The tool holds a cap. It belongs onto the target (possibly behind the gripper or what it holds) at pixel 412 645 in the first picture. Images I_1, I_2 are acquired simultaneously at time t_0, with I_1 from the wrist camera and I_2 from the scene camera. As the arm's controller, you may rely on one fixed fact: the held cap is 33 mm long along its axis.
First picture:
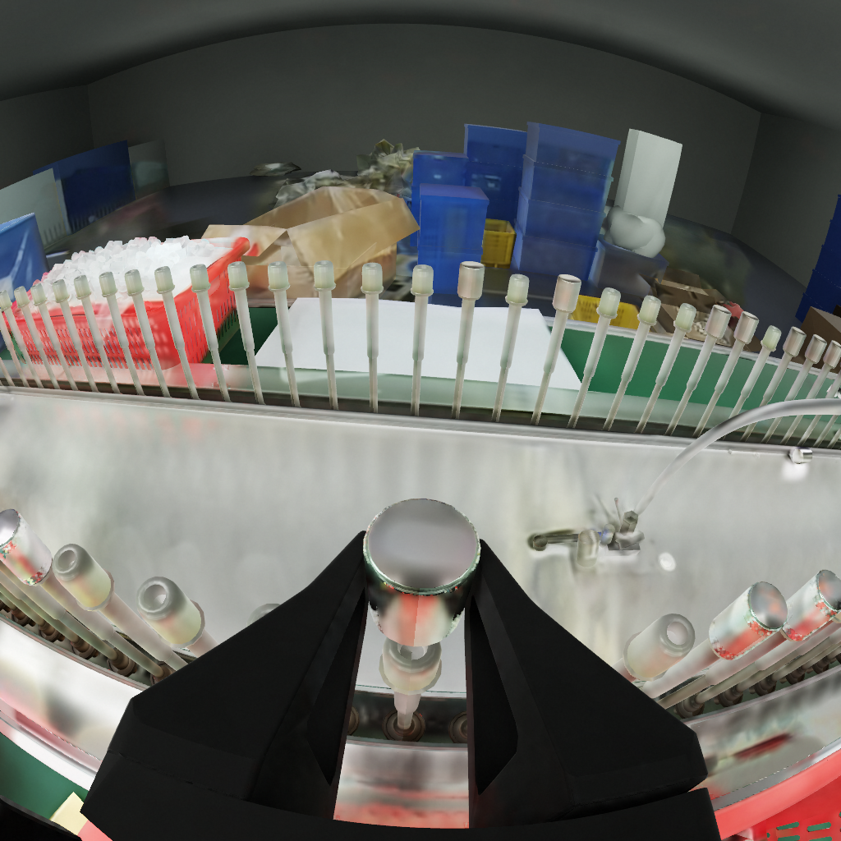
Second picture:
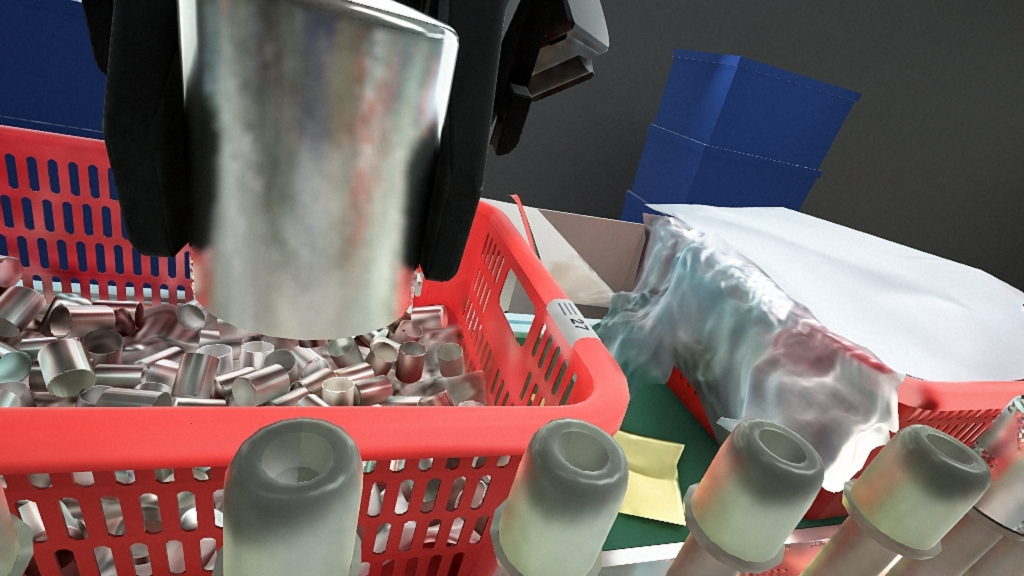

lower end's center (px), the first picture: (416, 604)
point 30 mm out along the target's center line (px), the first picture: (416, 613)
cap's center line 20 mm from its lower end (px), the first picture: (419, 568)
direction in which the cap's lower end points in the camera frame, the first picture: [-0.05, 0.76, 0.64]
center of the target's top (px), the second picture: (298, 452)
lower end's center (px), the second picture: (311, 281)
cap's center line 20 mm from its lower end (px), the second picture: (323, 120)
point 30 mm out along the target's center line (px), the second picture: (310, 283)
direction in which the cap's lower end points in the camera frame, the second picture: [-0.24, 0.86, 0.44]
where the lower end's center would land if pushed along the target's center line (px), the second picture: (299, 463)
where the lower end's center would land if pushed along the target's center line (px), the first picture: (412, 639)

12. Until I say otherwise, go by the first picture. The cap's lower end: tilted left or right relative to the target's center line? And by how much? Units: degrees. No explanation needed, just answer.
0°

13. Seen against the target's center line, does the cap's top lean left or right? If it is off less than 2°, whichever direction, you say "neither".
neither

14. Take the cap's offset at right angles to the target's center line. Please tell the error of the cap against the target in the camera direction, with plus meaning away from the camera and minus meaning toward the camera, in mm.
+2.2 mm

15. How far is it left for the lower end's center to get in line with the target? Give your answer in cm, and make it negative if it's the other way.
-0.03

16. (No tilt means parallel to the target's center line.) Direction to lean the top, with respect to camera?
Toward the camera.

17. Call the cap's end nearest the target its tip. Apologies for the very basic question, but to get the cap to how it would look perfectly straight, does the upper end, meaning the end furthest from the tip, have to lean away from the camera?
No

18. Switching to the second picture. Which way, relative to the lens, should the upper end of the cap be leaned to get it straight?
Away from the lens

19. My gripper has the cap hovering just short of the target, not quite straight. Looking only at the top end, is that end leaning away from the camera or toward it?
Toward the camera.

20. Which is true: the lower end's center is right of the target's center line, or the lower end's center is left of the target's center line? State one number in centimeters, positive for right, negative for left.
0.02
